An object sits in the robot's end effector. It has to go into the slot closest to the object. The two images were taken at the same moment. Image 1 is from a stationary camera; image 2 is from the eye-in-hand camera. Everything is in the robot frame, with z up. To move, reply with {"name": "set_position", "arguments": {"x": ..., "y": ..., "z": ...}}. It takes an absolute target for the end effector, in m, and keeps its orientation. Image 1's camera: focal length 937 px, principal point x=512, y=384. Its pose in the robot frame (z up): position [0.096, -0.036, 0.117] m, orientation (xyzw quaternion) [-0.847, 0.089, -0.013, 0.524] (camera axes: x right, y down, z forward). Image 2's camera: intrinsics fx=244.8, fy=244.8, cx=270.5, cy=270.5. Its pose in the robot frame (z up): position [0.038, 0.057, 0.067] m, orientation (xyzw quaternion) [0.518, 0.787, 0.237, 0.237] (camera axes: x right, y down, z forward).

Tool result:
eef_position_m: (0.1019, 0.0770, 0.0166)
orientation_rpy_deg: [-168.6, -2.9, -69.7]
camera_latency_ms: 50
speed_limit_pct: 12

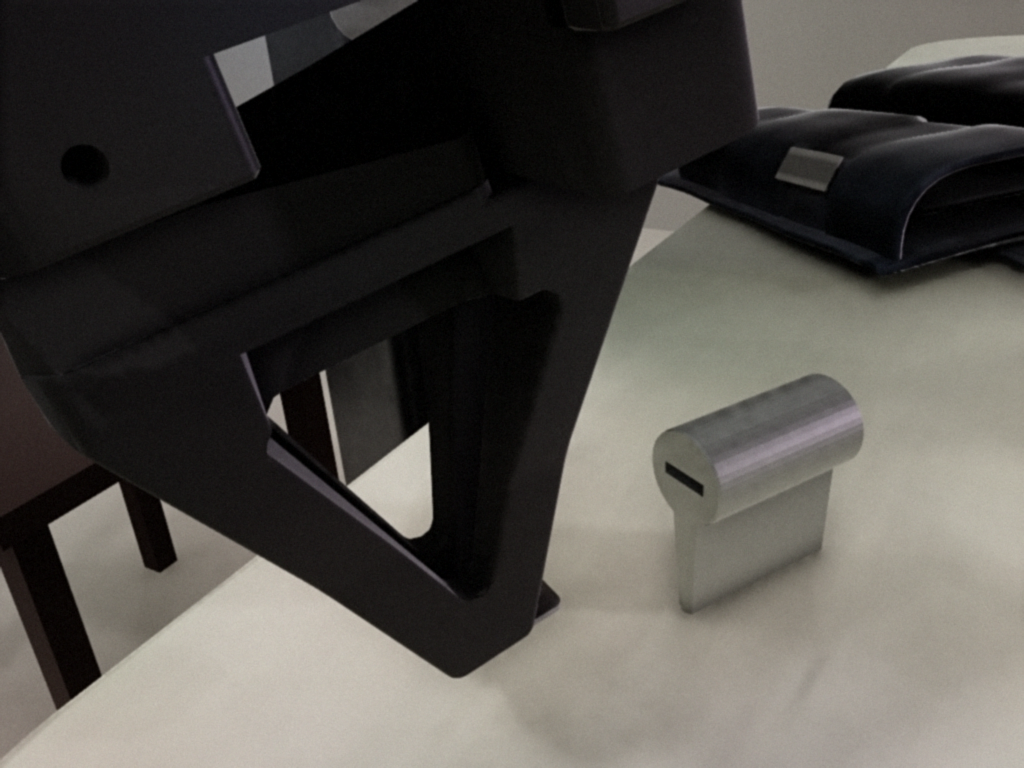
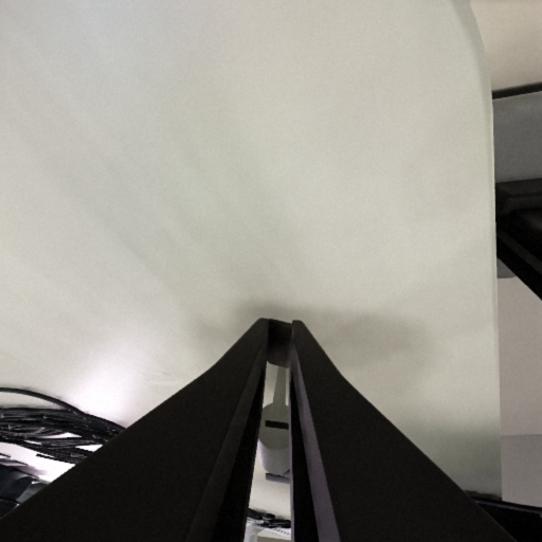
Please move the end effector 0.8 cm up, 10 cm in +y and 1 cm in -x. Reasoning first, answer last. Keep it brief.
Now at (0.1019, 0.0770, 0.0166)
Move by (-0.0100, 0.1000, 0.0080)
x: 0.1019 - 0.0100 = 0.0919
y: 0.0770 + 0.1000 = 0.1770
z: 0.0166 + 0.0080 = 0.0246
So: {"name": "set_position", "arguments": {"x": 0.0919, "y": 0.1770, "z": 0.0246}}

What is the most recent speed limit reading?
12%

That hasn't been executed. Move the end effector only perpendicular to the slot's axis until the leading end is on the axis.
{"name": "set_position", "arguments": {"x": 0.1017, "y": 0.0775, "z": 0.0259}}
